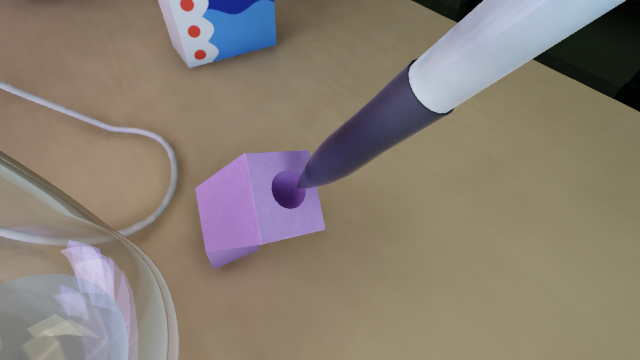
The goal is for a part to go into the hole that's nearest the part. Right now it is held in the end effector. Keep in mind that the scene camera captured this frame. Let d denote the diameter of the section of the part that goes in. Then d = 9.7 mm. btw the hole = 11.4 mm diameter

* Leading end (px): (299, 186)
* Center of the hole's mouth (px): (289, 189)
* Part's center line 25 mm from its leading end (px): (345, 151)
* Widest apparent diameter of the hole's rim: 39 px
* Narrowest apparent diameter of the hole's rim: 33 px
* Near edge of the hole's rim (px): (272, 195)
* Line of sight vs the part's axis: 30°
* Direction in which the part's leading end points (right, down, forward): [-0.45, 0.31, 0.84]
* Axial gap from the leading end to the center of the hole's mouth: 6 mm
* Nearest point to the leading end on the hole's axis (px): (300, 185)
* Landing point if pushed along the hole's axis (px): (288, 190)
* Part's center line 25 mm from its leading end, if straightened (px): (358, 163)

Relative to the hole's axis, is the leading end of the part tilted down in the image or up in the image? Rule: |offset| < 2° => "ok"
Down

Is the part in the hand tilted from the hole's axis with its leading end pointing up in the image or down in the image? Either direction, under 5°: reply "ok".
Down

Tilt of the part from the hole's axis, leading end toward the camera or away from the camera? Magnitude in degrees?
5° away

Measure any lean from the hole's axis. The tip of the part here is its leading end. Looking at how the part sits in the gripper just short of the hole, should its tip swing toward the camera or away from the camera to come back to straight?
Its tip should swing 5° toward the camera.

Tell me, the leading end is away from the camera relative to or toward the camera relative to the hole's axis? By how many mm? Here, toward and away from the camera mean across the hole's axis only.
0 mm
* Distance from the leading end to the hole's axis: 0 mm
